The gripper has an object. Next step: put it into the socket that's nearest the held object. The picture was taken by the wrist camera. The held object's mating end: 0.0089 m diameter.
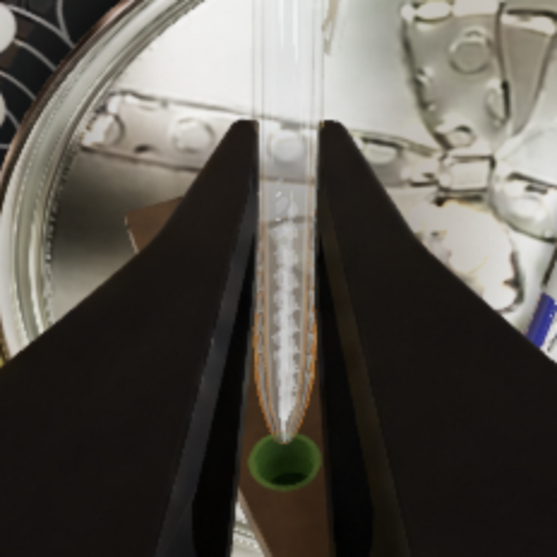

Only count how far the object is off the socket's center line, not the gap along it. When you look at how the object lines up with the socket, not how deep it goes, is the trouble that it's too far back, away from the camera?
Yes
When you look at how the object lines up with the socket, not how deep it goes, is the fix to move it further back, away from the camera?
No
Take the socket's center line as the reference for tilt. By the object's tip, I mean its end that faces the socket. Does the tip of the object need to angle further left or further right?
Further right
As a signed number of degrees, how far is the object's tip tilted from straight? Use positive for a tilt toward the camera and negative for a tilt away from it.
+8°
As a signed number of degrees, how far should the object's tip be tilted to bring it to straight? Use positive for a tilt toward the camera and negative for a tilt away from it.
-8°
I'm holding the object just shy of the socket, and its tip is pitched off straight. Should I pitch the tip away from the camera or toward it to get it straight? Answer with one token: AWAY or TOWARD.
AWAY
